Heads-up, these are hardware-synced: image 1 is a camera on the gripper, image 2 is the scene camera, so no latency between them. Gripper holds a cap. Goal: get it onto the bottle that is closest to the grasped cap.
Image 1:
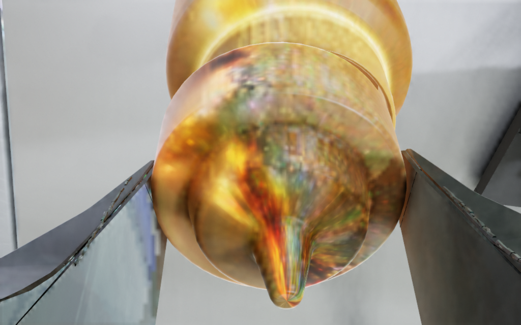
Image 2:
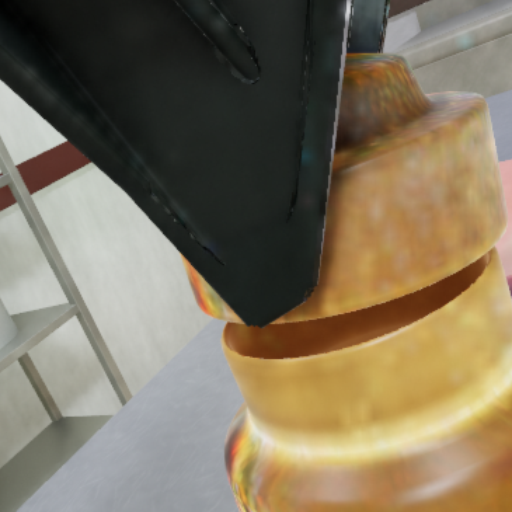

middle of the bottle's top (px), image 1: [295, 134]
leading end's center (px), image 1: [276, 147]
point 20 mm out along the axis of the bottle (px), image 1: [301, 186]
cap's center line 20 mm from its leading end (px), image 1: [278, 197]
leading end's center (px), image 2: [341, 256]
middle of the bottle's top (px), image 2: [347, 288]
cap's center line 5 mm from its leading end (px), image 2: [334, 231]
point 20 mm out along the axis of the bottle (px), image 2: [311, 187]
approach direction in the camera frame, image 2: [0.40, 0.85, 0.34]
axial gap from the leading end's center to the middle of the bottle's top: 0.48 cm
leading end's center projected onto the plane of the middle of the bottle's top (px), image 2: [349, 278]
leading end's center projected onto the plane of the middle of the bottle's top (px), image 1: [275, 136]
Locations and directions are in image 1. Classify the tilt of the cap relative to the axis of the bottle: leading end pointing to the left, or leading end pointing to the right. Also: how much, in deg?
1 degree right
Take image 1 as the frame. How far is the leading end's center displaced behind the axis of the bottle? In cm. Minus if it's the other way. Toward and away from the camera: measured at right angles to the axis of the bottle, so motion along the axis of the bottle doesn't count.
0.01
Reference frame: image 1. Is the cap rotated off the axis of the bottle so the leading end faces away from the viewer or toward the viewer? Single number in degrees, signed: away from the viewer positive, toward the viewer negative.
5
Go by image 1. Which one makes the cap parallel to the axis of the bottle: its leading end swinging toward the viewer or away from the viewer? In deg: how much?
5 degrees toward
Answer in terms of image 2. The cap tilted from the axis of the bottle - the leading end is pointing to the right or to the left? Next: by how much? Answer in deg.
5 degrees left
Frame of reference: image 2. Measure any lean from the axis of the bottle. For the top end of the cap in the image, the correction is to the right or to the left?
left
